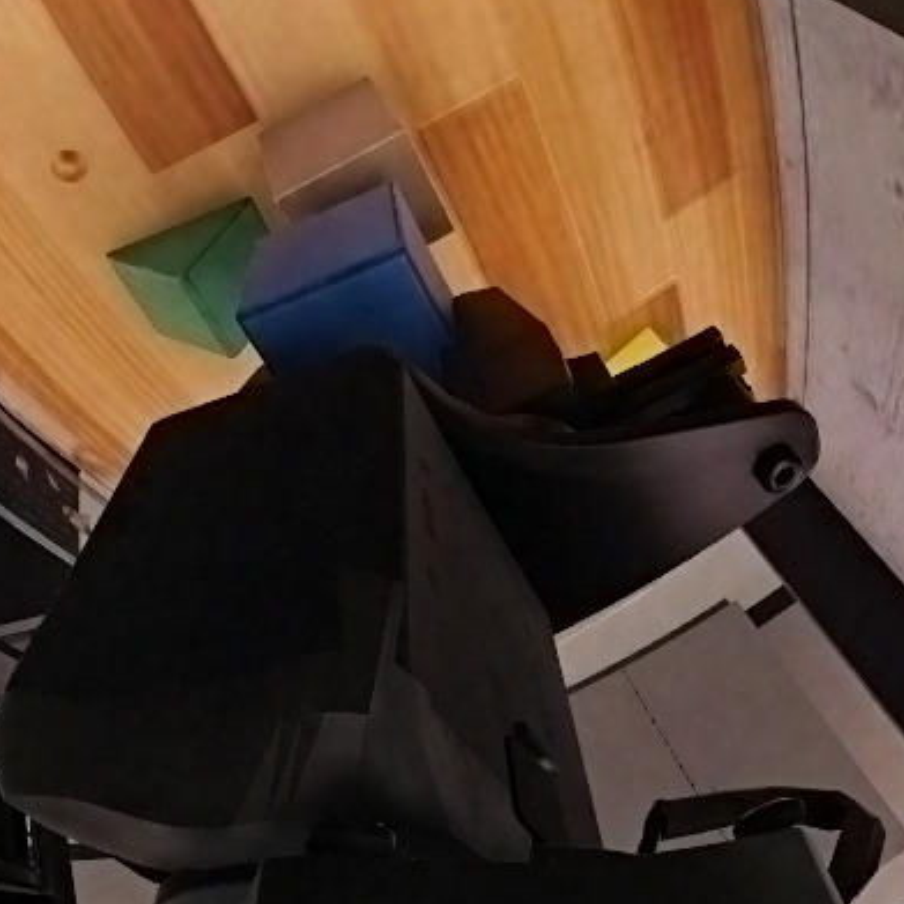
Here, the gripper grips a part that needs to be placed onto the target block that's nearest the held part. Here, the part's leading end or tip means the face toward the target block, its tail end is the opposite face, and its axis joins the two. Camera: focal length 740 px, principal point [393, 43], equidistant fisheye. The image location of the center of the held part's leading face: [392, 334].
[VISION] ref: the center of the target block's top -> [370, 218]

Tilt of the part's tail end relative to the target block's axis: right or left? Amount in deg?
Left, 9°

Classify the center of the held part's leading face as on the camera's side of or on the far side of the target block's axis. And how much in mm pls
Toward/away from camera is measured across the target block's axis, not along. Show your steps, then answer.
Leading end at [392, 334], target block at [370, 218]
Gap along the axis ≈ 18.3 mm
Pushed straight on, it lands at [368, 279]
Its miss has a component of 55.1 px away from the camera
Scale that way ≈ 3.65 px/mm
Offset = 55.1 / 3.65 = 15.1 mm
Answer: Far side, 15.1 mm

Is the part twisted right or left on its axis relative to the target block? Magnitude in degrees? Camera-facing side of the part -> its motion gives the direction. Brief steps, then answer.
Across its leading end, its midline runs from [327, 360] to [459, 305]
Matched to the target block, that would run from [328, 360] to [459, 304]
So it's rolled about 1° right
Answer: Right, 1°

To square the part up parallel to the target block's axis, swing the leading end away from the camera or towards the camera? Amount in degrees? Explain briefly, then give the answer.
Leading end at [392, 334]
10 mm back along its center line: [395, 362]
If it were straight, that would be at [408, 368]
The difference has a component of 8.8 px towards the camera
At about 3.49 px/mm, that's 8.8 / 3.49 = 2.5 mm
Its tail end leans asin(2.5 / 10) = 14° that way, so its leading end points away from the camera
Answer: Towards, 14°

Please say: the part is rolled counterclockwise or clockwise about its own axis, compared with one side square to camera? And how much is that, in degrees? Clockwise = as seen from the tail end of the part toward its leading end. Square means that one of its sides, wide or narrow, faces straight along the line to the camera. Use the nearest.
Counterclockwise, 20°

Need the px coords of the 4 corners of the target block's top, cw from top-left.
[271, 200], [406, 127], [458, 232], [338, 297]

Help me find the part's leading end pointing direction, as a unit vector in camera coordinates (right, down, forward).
[-0.05, -0.17, 0.98]

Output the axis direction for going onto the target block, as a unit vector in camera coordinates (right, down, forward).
[-0.29, -0.34, 0.89]

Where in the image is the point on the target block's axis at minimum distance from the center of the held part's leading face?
[395, 271]

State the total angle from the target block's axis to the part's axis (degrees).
17°
